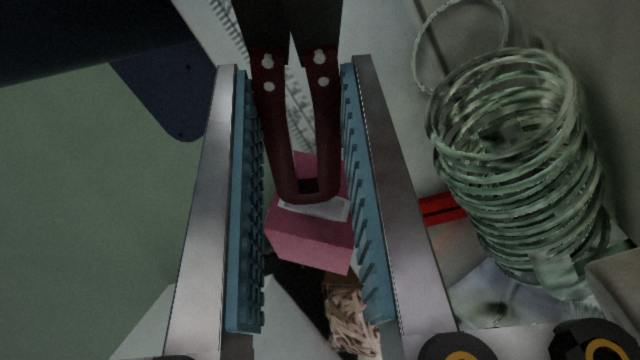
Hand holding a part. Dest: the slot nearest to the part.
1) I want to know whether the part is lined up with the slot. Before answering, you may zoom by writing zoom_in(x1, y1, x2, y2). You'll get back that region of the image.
zoom_in(190, 0, 440, 250)
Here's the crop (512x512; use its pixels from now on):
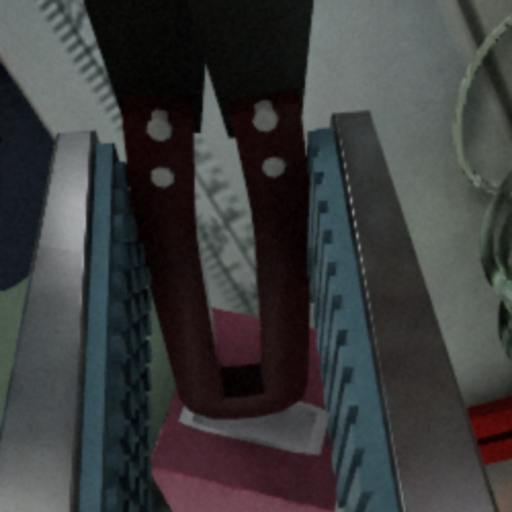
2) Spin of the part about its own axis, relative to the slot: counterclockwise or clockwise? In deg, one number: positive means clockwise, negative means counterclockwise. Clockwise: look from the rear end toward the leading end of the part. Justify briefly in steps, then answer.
Across its leading end, its midline runs from [208, 406] to [282, 399]
Matched to the slot, that would run from [209, 395] to [281, 410]
So it's rolled about 20° counterclockwise
Answer: -20
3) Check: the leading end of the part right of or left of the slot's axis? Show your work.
Leading end at [245, 402], slot at [254, 416]
Gap along the axis ≈ 6.9 mm
Pushed straight in, it lands at [247, 416]
Its miss has a component of 7.4 px left
Scale that way ≈ 4.78 px/mm
Offset = 7.4 / 4.78 = 1.5 mm
Answer: Left
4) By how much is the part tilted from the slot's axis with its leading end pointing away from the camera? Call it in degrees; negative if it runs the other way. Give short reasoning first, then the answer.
If it were straight, the part would be seen about 24° from end-on
It's seen about 32° from end-on
Its rear end leans 32 - 24 = 8° farther from the camera, so its leading end points closer to the camera
Answer: -8
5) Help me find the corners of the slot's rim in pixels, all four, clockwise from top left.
[203, 384], [317, 410], [307, 450], [190, 423]
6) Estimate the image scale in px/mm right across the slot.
4.8
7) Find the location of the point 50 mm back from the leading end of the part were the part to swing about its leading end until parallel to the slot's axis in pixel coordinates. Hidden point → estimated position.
[226, 249]
